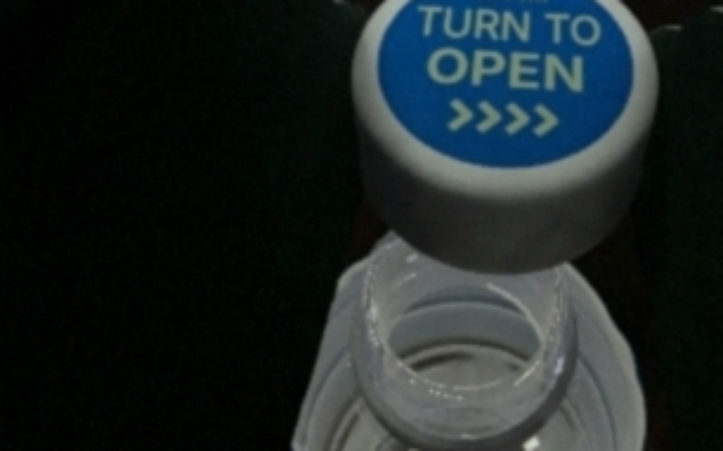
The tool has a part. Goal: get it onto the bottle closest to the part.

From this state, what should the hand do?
Tilt the part's top 3 degrees nearer to the camera, pivoting on its lower end. Move the part 3 mm to the left and 10 mm nearer to the camera. Then push it straight on.
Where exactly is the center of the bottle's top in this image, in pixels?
[465, 291]
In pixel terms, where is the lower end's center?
[500, 144]
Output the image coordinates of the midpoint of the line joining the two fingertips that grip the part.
[507, 20]
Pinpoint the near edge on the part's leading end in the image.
[495, 276]
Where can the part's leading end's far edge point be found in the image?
[504, 38]
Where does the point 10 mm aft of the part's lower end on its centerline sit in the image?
[503, 90]
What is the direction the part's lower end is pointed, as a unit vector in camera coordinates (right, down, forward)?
[-0.02, 0.63, 0.78]
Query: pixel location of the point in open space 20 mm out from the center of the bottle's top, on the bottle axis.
[467, 217]
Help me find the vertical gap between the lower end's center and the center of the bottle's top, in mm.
17 mm
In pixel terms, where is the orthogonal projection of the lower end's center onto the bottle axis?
[466, 228]
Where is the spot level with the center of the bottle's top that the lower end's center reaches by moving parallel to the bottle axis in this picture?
[495, 216]
